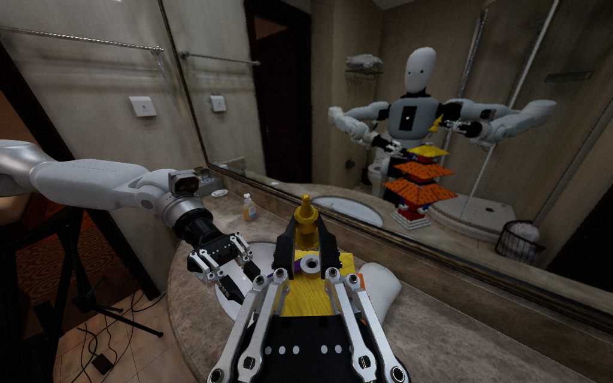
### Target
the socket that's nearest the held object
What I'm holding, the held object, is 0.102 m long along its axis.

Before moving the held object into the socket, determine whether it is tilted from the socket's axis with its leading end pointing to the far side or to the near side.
Far side
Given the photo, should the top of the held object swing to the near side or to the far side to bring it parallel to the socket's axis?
Far side
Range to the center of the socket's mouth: 24.3 cm
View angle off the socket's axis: 41.5°
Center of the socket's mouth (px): x=311, y=263
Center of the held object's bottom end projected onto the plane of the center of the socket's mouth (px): x=307, y=259
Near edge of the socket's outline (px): x=312, y=268
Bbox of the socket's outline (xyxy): [306, 258, 317, 267]
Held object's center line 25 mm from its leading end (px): x=306, y=240
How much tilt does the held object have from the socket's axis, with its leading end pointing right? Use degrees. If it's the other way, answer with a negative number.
-0.9
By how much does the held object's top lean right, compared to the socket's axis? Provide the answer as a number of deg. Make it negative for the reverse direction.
0.9
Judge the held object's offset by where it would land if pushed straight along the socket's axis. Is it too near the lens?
No
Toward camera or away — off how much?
6.4 mm away from the camera.
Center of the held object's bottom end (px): x=307, y=250
